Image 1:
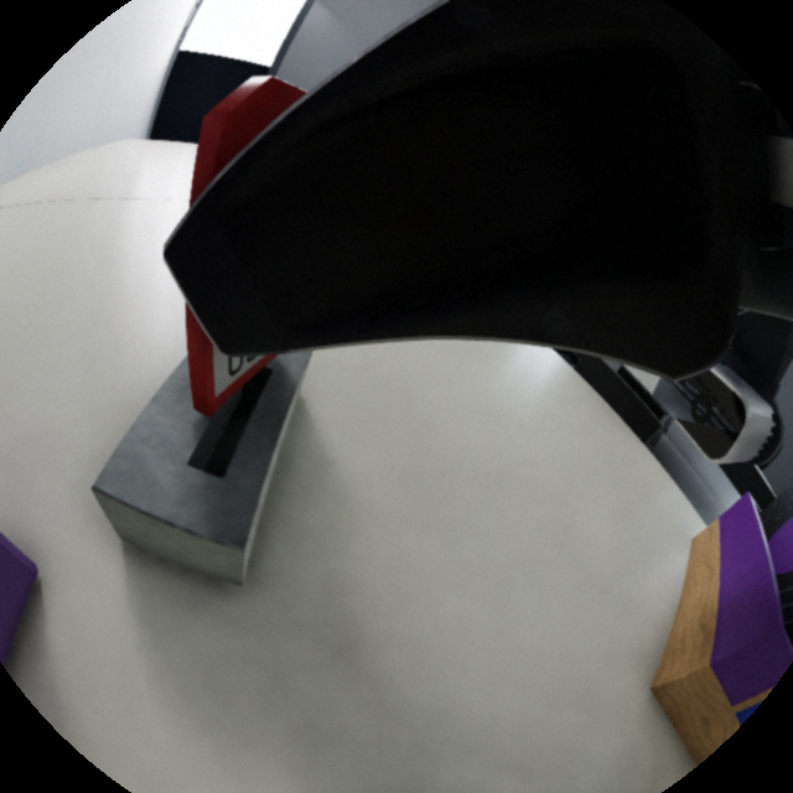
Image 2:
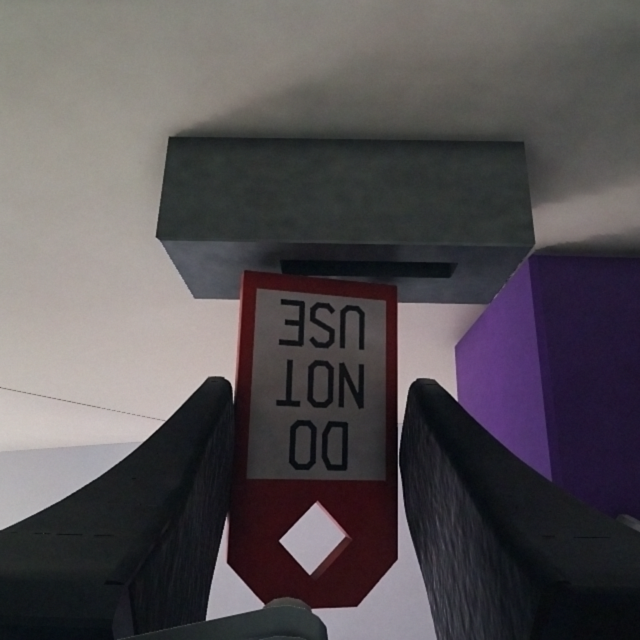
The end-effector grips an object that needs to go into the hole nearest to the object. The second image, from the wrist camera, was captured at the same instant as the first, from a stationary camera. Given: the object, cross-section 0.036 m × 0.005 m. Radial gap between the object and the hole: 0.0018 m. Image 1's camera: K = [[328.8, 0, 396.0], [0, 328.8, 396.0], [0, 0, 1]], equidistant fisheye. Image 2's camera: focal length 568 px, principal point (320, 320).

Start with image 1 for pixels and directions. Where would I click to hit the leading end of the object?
(244, 375)
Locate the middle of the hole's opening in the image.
(235, 409)
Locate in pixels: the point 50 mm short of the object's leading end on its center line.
(266, 175)
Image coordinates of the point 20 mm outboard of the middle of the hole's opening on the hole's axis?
(244, 341)
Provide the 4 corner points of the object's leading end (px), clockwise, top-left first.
(193, 409), (272, 343), (285, 349), (208, 418)
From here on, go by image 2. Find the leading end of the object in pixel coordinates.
(320, 280)
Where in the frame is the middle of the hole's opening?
(367, 269)
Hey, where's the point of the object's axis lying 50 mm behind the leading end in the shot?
(314, 508)
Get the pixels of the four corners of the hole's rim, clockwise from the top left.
(279, 259), (458, 262), (450, 278), (282, 275)
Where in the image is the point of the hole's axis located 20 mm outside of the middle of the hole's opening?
(367, 353)
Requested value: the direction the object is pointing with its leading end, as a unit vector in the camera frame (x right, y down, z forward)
[0.03, -0.98, 0.22]
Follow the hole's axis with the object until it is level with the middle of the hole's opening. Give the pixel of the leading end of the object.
(321, 271)
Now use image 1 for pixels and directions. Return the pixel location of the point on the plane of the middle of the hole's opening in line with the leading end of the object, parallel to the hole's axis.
(243, 381)
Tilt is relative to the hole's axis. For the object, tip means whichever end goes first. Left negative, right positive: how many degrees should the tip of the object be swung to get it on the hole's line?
-6°
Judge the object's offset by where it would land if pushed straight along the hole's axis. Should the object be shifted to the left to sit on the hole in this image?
Yes
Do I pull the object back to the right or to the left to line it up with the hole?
left
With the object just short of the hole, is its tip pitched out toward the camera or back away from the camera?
Out toward the camera
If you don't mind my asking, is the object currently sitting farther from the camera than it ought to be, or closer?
farther
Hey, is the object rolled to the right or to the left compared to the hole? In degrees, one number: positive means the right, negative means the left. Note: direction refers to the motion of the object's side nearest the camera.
-15
